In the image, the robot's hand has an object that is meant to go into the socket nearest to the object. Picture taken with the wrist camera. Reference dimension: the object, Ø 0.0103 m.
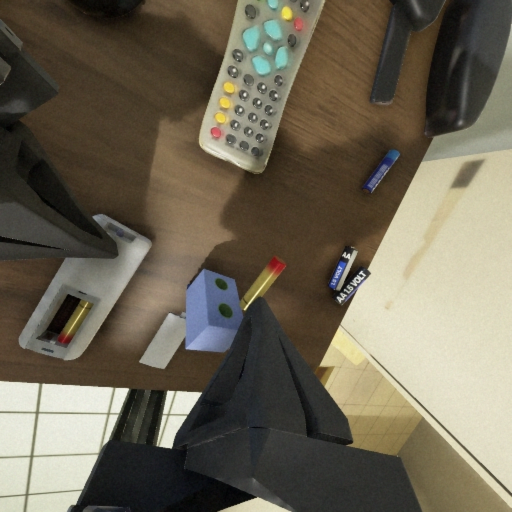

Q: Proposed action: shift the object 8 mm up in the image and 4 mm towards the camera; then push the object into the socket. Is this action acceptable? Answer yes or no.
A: No. Tilt the object's rear end 7.3 degrees down in the image and 6.3 degrees towards the camera, pivoting on its leading end. Then make that move, and push it straight in.
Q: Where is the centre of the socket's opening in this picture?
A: x=225, y=310
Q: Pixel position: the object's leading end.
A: x=244, y=307
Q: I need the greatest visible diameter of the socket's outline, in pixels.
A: 16 px
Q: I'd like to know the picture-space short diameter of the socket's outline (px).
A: 11 px
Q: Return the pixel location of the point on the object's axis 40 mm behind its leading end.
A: x=276, y=265
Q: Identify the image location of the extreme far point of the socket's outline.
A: x=229, y=307
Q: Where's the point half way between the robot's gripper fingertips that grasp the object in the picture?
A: x=256, y=301
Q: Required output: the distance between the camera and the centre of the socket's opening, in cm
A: 15.2 cm
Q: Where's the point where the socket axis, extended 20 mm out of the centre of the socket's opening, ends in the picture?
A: x=241, y=294
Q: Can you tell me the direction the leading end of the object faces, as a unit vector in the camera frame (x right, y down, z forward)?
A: [-0.56, 0.78, 0.27]
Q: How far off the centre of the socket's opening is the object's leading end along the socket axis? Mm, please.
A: 11 mm
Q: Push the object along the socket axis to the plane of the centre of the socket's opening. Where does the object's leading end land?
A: x=235, y=316
